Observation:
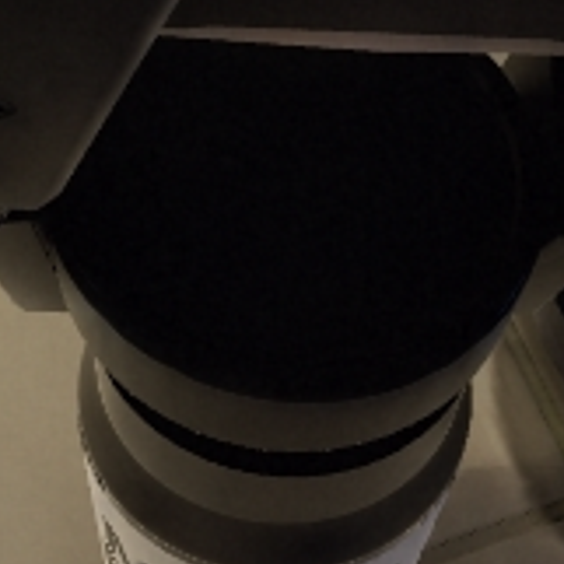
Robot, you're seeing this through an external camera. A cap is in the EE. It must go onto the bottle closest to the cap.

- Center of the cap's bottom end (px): (294,237)

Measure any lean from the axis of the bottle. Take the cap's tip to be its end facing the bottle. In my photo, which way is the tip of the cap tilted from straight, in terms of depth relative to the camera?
Away from the camera
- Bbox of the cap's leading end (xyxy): [54, 48, 516, 453]
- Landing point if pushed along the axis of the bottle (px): (290,273)

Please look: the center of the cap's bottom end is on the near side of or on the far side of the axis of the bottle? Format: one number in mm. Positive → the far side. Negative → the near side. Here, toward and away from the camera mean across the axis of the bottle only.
2.5

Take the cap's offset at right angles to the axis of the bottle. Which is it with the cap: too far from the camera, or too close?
Too far from the camera, 2.5 mm.
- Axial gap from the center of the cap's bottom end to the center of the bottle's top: 6.9 mm
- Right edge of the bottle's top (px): (485,319)
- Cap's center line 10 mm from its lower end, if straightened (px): (301,177)
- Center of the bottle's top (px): (291,295)
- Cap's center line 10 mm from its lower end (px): (301,184)
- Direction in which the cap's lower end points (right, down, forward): [-0.20, 0.40, 0.89]
